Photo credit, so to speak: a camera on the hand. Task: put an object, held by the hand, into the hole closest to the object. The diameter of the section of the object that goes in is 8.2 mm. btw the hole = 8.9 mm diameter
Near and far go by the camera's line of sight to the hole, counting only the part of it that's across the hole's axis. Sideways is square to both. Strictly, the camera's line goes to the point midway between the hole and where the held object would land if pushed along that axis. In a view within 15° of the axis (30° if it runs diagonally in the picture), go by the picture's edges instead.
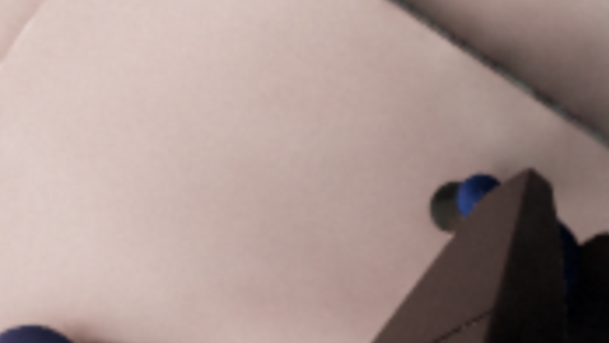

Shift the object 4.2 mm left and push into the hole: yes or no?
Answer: No. Tilt the object's rear end 5 deg left, pivoting on its leading end. Then make that move, and slide it straight in.
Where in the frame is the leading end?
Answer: (478, 196)
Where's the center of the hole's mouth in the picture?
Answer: (456, 207)
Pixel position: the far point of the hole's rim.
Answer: (468, 229)
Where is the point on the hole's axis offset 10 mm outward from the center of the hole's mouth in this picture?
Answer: (469, 232)
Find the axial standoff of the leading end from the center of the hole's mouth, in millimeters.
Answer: 1.5 mm
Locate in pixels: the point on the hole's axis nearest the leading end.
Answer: (458, 211)
